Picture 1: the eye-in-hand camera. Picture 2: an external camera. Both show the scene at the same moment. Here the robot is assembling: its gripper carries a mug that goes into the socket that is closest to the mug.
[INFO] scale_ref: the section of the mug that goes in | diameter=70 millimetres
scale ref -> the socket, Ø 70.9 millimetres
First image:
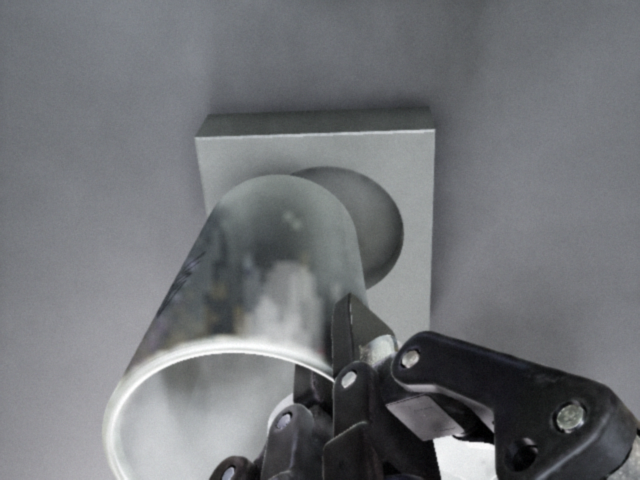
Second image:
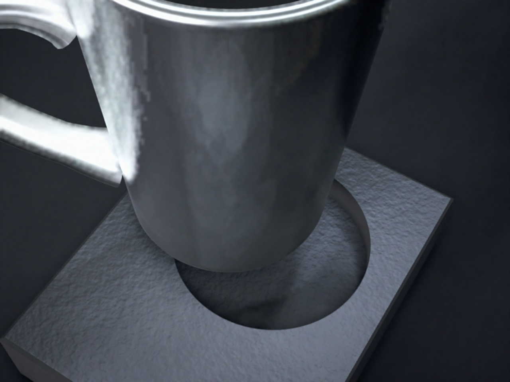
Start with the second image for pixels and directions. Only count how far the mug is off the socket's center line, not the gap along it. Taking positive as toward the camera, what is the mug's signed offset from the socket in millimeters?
-13.8 mm
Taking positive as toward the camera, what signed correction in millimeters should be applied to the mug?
+13.8 mm
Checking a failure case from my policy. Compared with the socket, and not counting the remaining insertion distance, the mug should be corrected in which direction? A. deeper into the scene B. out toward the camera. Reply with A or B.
B
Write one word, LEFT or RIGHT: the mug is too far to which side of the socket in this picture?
LEFT
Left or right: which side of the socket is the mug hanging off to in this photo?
left
